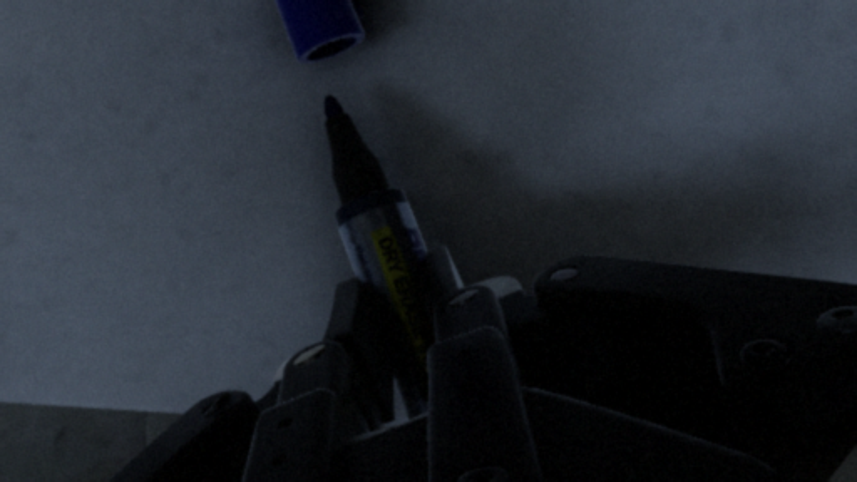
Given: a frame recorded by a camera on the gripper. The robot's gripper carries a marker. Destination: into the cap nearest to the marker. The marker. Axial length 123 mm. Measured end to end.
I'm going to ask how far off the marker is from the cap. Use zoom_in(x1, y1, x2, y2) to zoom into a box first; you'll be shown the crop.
zoom_in(240, 30, 440, 230)
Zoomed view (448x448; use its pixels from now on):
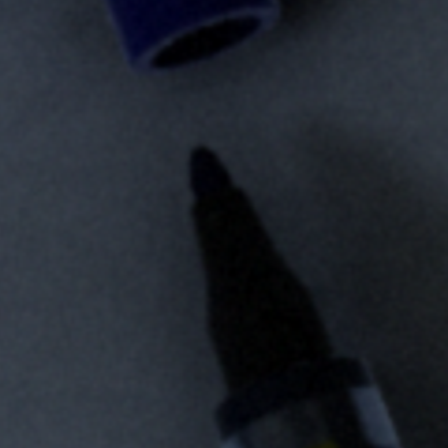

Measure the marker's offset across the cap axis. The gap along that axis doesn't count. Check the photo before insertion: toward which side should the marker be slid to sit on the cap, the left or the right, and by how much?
The right, 5.4 mm

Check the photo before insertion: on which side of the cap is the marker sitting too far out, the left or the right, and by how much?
The left, 5.4 mm

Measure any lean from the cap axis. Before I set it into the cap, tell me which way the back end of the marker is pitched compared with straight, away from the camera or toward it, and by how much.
Toward the camera by 13°

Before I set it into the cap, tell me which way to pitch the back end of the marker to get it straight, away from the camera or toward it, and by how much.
Away from the camera by 13°

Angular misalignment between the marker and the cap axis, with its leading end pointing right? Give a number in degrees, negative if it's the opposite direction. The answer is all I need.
1

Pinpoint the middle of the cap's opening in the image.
[205, 41]

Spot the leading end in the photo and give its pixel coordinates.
[197, 147]

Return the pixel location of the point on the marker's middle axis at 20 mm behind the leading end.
[257, 305]

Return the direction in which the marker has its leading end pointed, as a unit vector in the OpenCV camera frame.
[-0.36, -0.92, 0.17]

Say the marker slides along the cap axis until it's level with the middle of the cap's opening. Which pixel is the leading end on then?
[161, 58]

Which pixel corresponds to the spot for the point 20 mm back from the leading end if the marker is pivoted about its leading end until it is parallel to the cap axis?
[263, 310]

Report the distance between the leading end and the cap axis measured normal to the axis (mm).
5.4 mm
